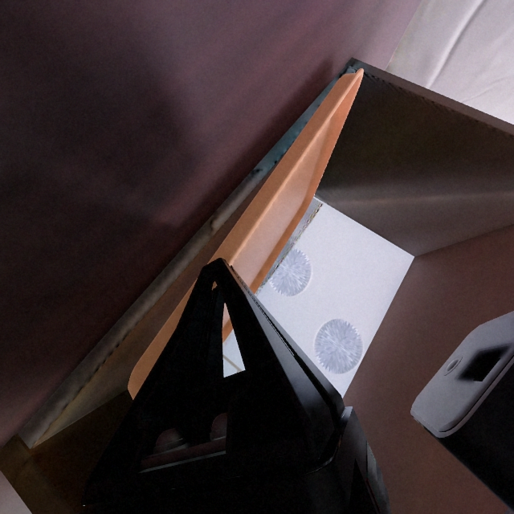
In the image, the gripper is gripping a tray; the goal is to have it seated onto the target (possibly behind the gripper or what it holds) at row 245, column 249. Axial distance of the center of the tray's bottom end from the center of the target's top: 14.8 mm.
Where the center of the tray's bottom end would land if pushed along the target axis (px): (251, 236)
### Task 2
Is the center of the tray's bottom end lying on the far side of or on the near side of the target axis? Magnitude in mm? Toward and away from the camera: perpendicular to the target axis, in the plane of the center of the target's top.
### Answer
Can't tell exactly from this view: probably between 19 mm to the near side and 4 mm to the far side. A closer look or another angle would help.
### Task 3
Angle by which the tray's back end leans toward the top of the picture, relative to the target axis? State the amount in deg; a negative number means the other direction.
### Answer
4.2
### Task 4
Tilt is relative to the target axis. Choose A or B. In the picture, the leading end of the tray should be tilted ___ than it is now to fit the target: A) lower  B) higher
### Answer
B
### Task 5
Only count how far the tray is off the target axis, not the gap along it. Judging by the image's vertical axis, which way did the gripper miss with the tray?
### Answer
Up
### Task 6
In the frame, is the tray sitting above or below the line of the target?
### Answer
Above
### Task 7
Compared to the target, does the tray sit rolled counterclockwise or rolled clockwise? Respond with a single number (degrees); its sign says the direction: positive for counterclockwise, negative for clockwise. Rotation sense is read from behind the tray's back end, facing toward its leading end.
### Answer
1.9
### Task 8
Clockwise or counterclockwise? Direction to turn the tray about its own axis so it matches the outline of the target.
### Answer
Clockwise
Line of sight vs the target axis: 76.1°
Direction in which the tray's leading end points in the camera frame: [-0.84, -0.50, 0.19]
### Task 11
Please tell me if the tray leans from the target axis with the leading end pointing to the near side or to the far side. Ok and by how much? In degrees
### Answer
1.2° to the far side
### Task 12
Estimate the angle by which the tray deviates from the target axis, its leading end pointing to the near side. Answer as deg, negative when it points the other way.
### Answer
-1.2
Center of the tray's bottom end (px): (261, 243)
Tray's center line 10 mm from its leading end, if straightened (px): (268, 248)
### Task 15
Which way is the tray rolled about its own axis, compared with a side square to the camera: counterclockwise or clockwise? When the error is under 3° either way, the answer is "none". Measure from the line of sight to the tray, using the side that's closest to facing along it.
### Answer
Clockwise
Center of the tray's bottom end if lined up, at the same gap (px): (258, 251)
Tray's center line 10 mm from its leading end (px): (268, 247)
